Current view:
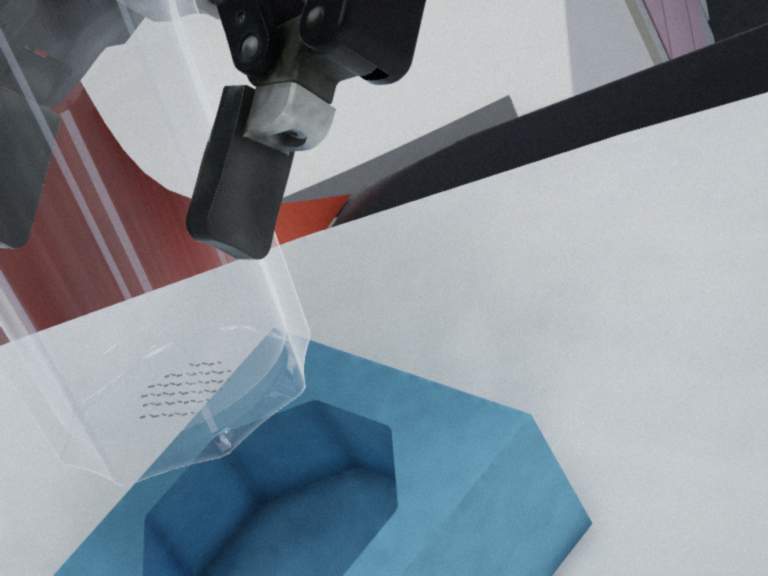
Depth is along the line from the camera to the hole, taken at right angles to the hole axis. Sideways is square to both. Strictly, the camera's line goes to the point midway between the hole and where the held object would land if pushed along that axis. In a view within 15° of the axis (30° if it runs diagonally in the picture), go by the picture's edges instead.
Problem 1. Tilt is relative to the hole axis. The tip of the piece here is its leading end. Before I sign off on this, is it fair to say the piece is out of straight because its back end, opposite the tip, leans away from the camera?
Yes
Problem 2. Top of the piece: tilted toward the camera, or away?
Away
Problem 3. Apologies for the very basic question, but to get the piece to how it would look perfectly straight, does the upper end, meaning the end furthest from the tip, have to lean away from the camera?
No
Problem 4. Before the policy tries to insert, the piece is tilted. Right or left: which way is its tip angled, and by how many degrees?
Left, 7.9 degrees
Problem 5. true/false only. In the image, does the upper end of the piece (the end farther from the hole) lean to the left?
false
